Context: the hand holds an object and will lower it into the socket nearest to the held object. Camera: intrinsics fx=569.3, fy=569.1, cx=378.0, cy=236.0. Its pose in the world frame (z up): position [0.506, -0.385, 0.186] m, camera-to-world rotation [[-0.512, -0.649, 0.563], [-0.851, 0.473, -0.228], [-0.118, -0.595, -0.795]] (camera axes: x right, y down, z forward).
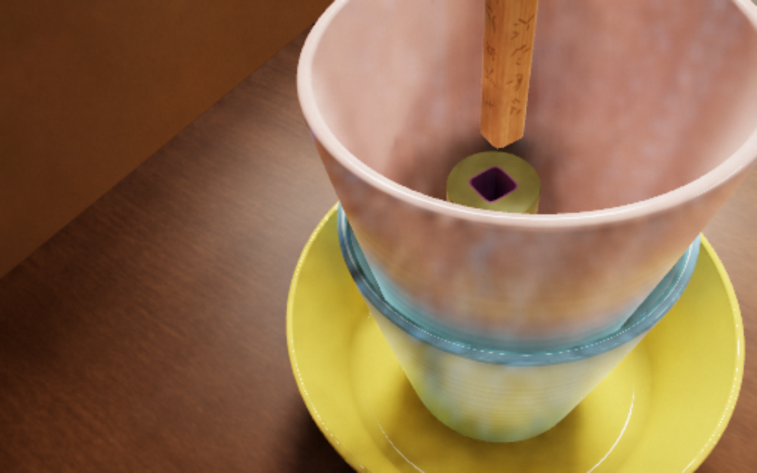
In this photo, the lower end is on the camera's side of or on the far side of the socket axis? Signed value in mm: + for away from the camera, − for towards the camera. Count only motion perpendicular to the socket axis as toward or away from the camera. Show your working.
Lower end at (501,135), socket at (493,183)
Gap along the axis ≈ 20.3 mm
Pushed straight in, it lands at (496,199)
Its miss has a component of 15.1 px towards the camera
Scale that way ≈ 3.21 px/mm
Offset = 15.1 / 3.21 = 4.7 mm
=> -4.7
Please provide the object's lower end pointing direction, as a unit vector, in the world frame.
[0.00, 0.00, -1.00]
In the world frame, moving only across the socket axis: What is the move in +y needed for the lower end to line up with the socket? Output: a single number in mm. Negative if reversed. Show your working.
Move right ≈ -1.0 mm, along [-0.65, -0.76, 0.00]
Move away from the camera ≈ 4.7 mm, along [0.76, -0.65, 0.00]
y: -1.0 × -0.76 + 4.7 × -0.65 = -2.3 mm
=> -2.3
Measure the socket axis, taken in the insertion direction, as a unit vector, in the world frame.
[0.00, 0.00, -1.00]
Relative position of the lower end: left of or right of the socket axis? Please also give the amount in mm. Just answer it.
1.0 mm right
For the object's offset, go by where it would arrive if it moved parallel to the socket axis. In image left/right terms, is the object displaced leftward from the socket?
No
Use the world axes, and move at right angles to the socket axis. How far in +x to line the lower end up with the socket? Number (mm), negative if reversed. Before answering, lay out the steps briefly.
Move right ≈ -1.0 mm, along [-0.65, -0.76, 0.00]
Move away from the camera ≈ 4.7 mm, along [0.76, -0.65, 0.00]
x: -1.0 × -0.65 + 4.7 × 0.76 = 4.2 mm
=> 4.2
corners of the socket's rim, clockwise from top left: (467,181), (496,165), (519,186), (489,203)
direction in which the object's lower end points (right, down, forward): [0.12, 0.60, 0.79]
